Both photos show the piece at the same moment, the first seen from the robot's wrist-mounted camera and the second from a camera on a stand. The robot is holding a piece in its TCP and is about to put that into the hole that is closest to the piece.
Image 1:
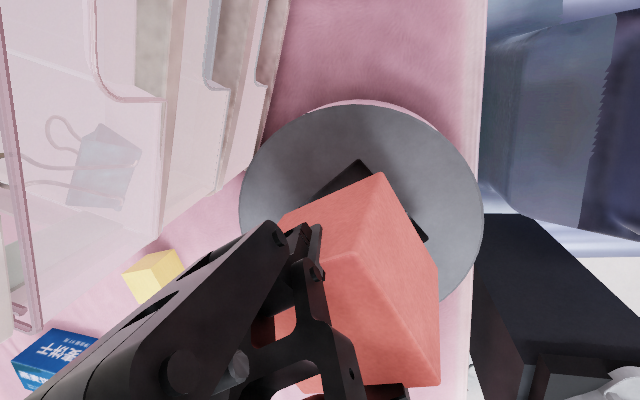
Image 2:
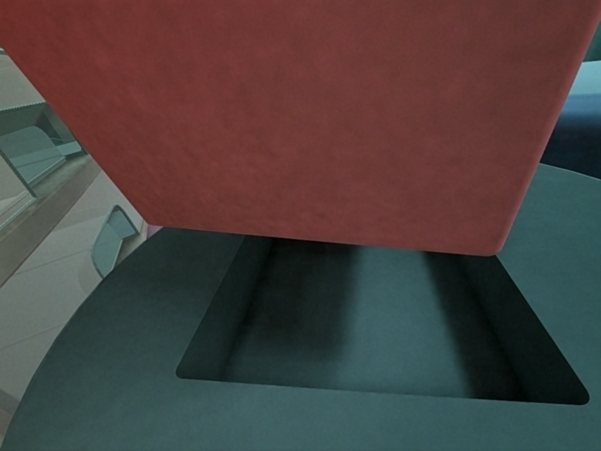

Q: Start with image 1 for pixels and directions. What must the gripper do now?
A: Tilt the piece's tail end 6° right and 8° toward the camera, pivoting on its leading end. Roll it 11° counterclockwise, as seen from its tail end. Shift the piece 4.4 mm left and 9.9 mm away from the camera. Then push it straight in.
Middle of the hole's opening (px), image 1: (352, 230)
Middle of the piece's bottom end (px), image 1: (357, 240)
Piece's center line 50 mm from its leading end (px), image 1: (336, 302)
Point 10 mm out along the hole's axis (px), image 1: (350, 237)
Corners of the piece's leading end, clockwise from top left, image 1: (282, 214), (382, 169), (438, 269), (338, 294)
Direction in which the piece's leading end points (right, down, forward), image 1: [0.30, -0.47, 0.83]
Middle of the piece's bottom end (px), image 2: (324, 145)
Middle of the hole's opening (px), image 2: (347, 254)
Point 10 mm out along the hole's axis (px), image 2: (343, 227)
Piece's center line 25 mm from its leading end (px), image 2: (305, 36)
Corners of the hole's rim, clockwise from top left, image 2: (261, 203), (447, 183), (597, 405), (169, 381)
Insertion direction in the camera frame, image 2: [0.20, 0.82, 0.54]
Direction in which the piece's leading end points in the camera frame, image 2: [0.21, 0.71, 0.67]
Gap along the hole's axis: 30.1 mm
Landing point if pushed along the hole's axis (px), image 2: (337, 234)
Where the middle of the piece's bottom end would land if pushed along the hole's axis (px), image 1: (360, 219)
